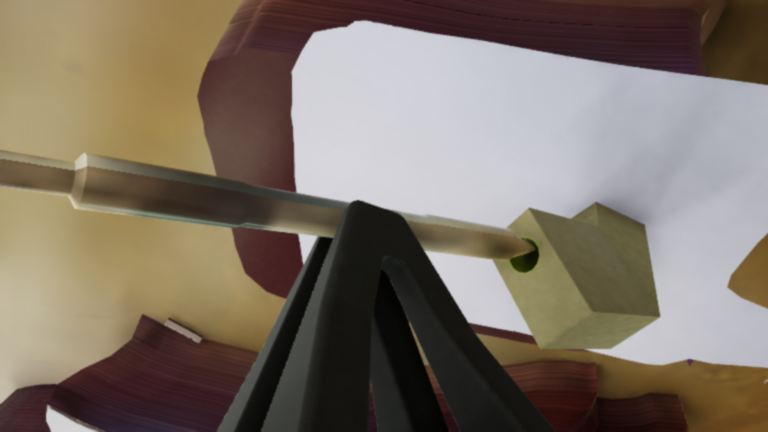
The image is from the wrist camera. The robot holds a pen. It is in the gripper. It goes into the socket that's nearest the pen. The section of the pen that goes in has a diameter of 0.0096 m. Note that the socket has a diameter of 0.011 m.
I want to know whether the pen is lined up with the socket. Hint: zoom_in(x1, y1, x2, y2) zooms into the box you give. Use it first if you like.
zoom_in(450, 160, 600, 310)
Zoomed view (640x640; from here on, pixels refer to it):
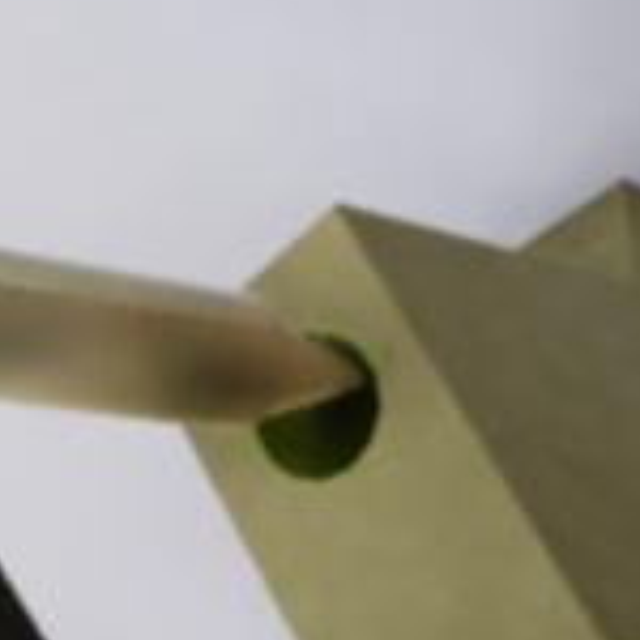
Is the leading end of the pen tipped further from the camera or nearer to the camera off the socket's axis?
Nearer
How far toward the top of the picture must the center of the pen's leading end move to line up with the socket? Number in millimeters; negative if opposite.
-2.4
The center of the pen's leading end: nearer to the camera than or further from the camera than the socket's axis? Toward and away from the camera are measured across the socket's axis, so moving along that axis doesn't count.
Nearer
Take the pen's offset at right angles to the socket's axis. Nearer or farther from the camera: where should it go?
farther
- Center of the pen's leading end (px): (357, 379)
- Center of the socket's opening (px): (315, 406)
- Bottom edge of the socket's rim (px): (302, 480)
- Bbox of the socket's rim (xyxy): [254, 332, 379, 480]
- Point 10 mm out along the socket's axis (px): (231, 391)
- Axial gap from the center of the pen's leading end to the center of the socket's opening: 0.8 mm
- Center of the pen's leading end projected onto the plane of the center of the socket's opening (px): (364, 381)
